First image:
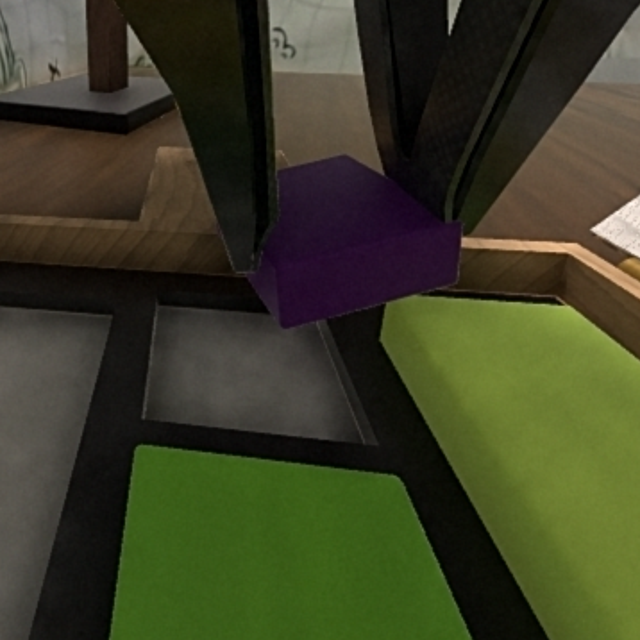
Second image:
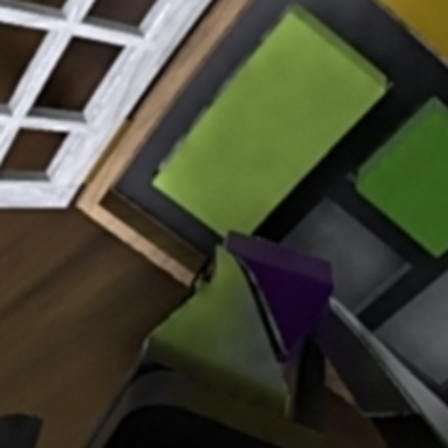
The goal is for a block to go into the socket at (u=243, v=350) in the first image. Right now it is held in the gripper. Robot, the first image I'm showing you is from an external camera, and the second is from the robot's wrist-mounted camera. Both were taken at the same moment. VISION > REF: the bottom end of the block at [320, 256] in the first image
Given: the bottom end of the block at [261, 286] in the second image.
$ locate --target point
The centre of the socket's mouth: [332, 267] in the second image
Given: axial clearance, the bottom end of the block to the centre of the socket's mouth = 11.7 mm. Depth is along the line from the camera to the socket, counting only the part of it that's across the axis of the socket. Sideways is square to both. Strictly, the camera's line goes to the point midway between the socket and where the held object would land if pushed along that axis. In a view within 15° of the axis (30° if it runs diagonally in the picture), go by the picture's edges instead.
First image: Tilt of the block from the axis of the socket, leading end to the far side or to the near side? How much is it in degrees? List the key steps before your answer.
Leading end at [320, 256]
10 mm back along its center line: [318, 205]
If it were straight, that would be at [326, 202]
The difference has a component of 3.1 px to the near side
At about 2.34 px/mm, that's 3.1 / 2.34 = 1.3 mm
Its back end leans asin(1.3 / 10) = 7° that way, so its leading end points to the far side
Answer: far side, 7°
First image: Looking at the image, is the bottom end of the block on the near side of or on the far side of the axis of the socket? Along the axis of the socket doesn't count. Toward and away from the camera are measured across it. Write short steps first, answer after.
The first image: leading end at [320, 256], socket at [243, 350]
The second image: leading end at [261, 286], socket at [332, 267]
Let g be the gap along the axis, d the offset away from the first image's camera, and s the offset to the right in the first image
s ≈ 10.3 mm
In the first image it looks 17.0 mm out along the axis: 0.77 g + 0.64 d - 0.05 s = 17.0
In the second image it looks -16.7 mm across the axis (right is positive): -0.71 d - 0.71 s = -16.7
Solving: g = 11.8 mm, d = 13.2 mm
Answer: far side
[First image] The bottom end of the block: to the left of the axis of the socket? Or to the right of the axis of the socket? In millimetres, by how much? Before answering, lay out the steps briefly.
Leading end at [320, 256], socket at [243, 350]
Gap along the axis ≈ 11.7 mm
Pushed straight in, it lands at [313, 314]
Its miss has a component of 65.6 px right
Scale that way ≈ 6.4 px/mm
Offset = 65.6 / 6.4 = 10.2 mm
Answer: right, 10.2 mm
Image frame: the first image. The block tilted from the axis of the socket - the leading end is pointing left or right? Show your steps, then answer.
Leading end at [320, 256]
10 mm back along its center line: [318, 205]
If it were straight, that would be at [326, 202]
The difference has a component of 8.6 px left
At about 6.7 px/mm, that's 8.6 / 6.7 = 1.3 mm
Its back end leans asin(1.3 / 10) = 7° that way, so its leading end points right
Answer: right
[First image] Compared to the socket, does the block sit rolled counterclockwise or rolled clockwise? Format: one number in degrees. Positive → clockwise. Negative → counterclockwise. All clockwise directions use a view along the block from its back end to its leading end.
-16
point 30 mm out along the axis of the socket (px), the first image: [256, 173]
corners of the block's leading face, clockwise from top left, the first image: [216, 234], [346, 202], [460, 285], [282, 333]
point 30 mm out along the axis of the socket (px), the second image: [319, 337]
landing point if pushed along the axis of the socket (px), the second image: [269, 262]
